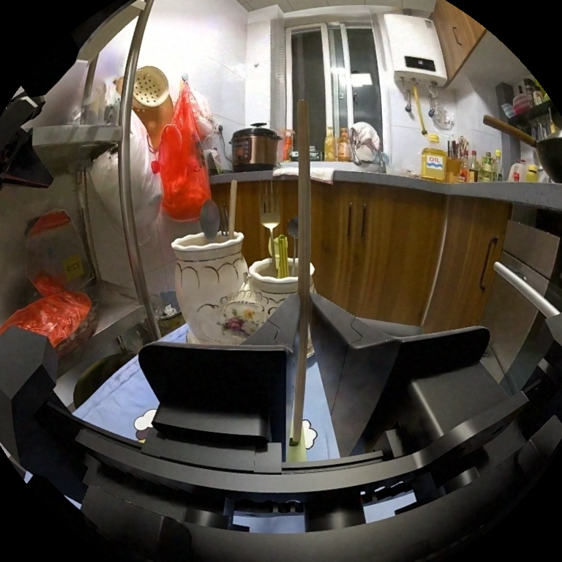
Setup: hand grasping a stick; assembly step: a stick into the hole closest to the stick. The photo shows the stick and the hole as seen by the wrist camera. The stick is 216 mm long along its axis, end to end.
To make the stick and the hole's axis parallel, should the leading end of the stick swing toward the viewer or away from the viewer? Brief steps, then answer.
Leading end at (296, 439)
50 mm back along its center line: (299, 402)
If it were straight, that would be at (298, 405)
The difference has a component of 3.7 px away from the viewer
At about 1.2 px/mm, that's 3.7 / 1.2 = 3.1 mm
Its upper end leans asin(3.1 / 50) = 4° that way, so its leading end points toward the viewer
=> Away

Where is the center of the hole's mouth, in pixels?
(293, 441)

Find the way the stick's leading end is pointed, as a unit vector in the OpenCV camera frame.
[0.01, 0.94, 0.33]

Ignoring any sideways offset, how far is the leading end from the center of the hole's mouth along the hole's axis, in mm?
1.9 mm

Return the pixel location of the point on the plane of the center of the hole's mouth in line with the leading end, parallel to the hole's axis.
(296, 439)
